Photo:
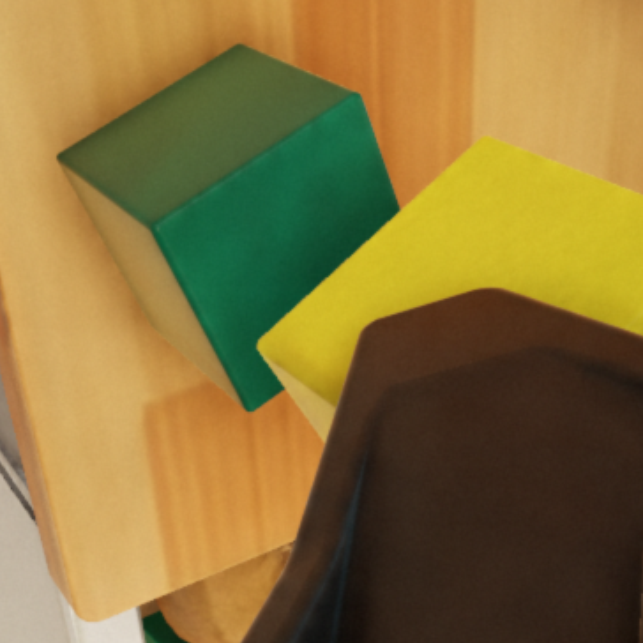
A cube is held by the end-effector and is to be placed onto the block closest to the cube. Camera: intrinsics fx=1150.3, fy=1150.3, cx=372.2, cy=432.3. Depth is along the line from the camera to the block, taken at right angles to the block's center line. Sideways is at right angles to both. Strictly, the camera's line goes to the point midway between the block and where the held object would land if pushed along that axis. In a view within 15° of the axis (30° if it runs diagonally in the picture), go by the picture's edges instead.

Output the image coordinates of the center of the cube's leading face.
(428, 340)
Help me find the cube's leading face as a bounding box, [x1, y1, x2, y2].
[250, 130, 570, 523]
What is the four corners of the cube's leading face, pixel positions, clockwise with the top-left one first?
(250, 342), (483, 130), (570, 338), (380, 523)
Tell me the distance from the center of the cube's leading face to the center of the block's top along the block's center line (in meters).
0.0278 m
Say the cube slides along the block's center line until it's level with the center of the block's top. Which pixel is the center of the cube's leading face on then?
(287, 249)
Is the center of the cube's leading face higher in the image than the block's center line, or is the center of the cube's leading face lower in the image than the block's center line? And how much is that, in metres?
higher, 0.0001 m
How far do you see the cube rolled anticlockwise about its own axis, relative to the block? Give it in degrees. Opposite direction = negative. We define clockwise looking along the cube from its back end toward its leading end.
9
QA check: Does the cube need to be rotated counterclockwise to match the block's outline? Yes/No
No
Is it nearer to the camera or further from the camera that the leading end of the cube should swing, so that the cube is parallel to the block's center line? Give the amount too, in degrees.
further, 1 degree
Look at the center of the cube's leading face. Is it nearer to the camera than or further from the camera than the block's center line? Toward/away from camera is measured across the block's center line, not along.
nearer
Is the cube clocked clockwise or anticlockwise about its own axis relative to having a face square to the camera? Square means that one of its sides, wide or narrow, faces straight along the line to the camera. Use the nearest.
clockwise
